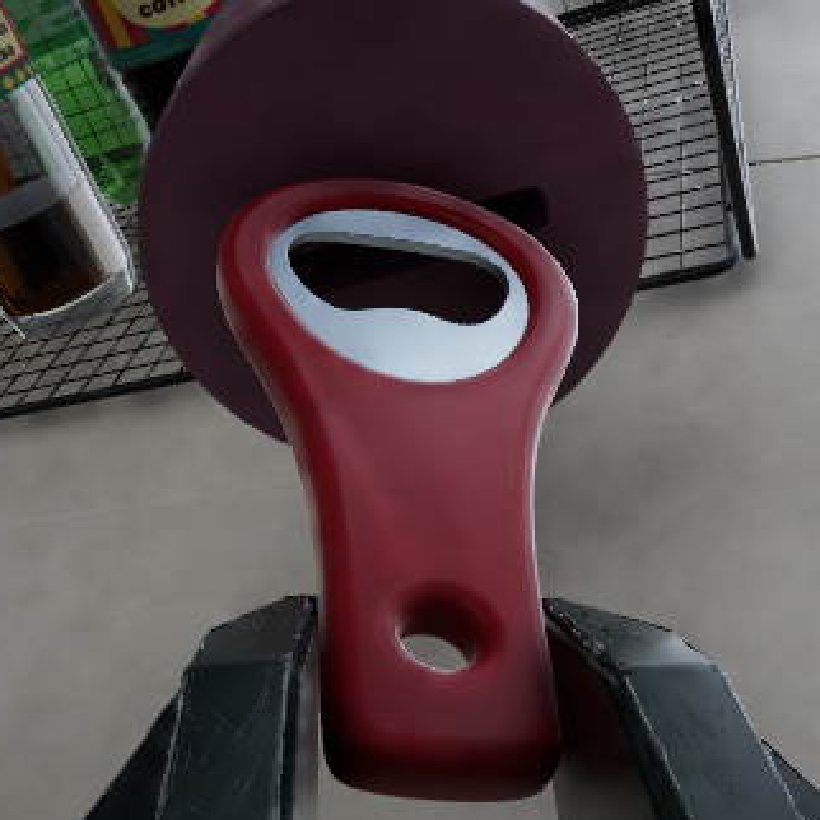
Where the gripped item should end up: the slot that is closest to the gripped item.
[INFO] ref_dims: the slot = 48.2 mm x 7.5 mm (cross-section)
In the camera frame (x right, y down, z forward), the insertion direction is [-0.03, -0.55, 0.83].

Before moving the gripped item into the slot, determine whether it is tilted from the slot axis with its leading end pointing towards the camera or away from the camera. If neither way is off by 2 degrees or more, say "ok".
Towards
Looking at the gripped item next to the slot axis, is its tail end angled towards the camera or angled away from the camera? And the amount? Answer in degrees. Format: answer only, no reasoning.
Away, 10.7 degrees
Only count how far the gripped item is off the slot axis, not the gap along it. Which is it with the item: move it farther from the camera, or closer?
Move it farther from the camera, 10.1 mm.
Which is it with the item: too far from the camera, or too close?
Too close to the camera, 10.1 mm.
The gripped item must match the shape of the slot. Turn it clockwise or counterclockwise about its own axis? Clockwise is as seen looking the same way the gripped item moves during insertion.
Counterclockwise
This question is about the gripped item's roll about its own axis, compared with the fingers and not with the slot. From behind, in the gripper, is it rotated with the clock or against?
with
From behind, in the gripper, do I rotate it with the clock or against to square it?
against
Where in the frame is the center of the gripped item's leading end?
[390, 192]
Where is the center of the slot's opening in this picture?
[393, 250]
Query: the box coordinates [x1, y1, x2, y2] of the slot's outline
[242, 189, 547, 308]
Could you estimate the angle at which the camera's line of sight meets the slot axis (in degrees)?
21.2 degrees
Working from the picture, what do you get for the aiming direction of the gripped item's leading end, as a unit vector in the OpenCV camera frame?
[-0.04, -0.69, 0.72]
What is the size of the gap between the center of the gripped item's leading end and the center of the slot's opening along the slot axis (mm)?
3.2 mm
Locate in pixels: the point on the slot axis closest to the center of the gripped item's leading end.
[394, 258]
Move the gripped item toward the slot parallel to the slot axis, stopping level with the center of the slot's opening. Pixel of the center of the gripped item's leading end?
[390, 185]
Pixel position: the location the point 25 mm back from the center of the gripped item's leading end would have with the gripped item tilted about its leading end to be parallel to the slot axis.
[398, 256]
